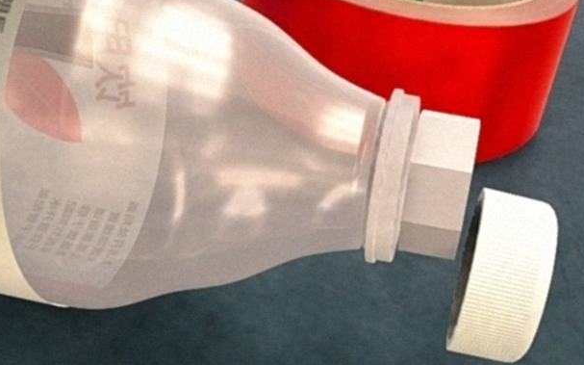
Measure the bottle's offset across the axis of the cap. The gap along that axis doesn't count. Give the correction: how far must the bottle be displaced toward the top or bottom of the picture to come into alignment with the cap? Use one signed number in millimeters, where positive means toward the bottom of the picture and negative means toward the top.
+14.7 mm
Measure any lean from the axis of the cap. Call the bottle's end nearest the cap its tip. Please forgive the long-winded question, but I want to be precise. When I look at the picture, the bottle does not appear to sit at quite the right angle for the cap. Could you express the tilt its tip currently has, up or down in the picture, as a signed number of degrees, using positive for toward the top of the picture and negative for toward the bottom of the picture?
+3°
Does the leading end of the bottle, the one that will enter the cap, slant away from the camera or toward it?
toward
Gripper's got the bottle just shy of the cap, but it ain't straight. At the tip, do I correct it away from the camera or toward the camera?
Away
